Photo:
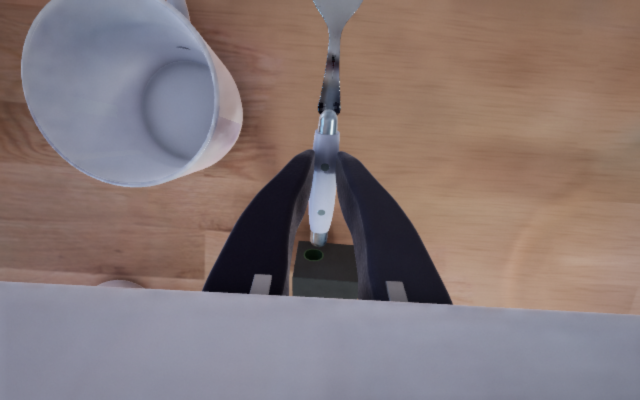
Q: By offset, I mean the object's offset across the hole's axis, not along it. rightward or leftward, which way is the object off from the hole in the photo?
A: rightward
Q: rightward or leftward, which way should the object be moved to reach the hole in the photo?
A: leftward
